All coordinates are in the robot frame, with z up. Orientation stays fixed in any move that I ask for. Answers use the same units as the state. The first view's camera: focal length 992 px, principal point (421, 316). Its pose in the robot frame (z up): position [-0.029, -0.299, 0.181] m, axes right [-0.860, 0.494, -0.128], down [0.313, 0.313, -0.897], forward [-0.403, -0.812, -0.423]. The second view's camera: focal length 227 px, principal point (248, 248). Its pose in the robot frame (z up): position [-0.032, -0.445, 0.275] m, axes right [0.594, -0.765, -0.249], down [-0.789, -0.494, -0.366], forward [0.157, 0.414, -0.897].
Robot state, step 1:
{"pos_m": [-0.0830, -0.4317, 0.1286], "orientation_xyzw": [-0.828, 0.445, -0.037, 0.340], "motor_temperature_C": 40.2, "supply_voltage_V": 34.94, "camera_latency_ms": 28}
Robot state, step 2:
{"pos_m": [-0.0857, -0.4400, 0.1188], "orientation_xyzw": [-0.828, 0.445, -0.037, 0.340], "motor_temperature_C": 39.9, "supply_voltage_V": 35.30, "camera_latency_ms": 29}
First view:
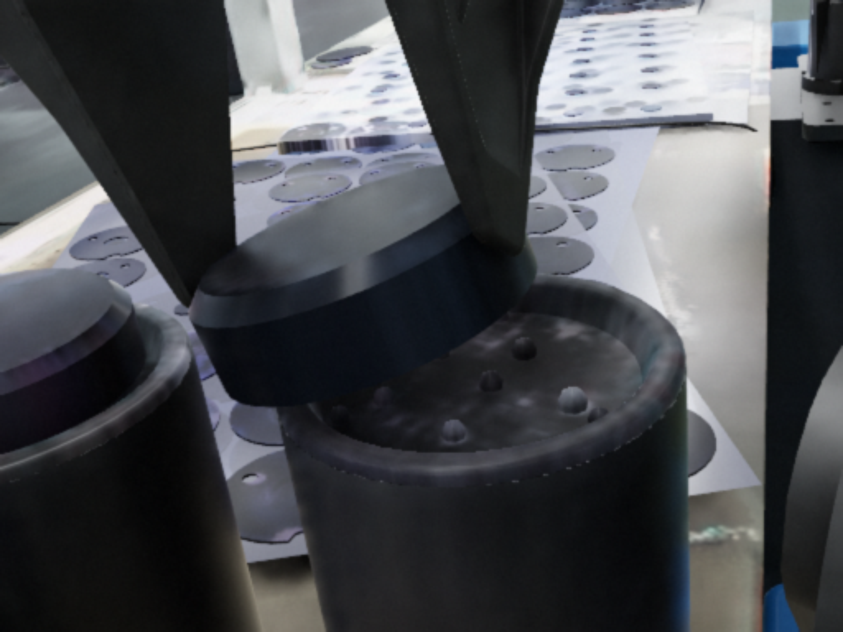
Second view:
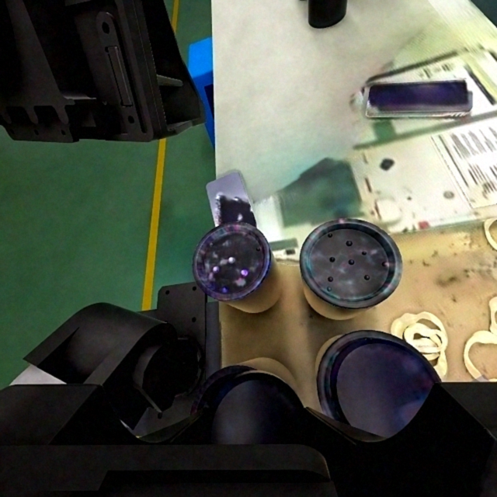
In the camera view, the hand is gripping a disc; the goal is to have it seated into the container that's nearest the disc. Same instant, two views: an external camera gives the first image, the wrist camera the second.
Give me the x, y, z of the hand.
[-0.0857, -0.4400, 0.1188]
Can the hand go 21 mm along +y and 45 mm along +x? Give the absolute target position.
[-0.0407, -0.4190, 0.1188]
